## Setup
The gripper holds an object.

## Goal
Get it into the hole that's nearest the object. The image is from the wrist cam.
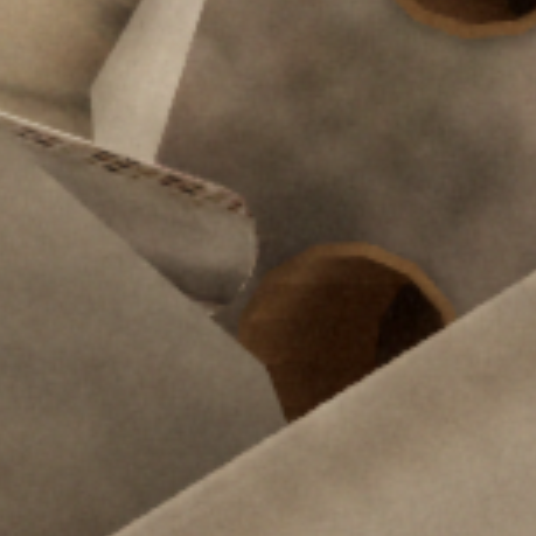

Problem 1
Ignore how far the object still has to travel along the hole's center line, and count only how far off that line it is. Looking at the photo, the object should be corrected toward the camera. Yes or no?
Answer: Yes
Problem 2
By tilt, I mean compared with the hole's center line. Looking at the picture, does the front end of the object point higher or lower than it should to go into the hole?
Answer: lower
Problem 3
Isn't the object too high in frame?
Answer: Yes
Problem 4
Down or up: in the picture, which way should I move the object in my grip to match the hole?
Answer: down
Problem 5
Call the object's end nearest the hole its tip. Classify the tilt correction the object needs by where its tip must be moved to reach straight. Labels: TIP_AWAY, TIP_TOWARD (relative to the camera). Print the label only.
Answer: TIP_AWAY
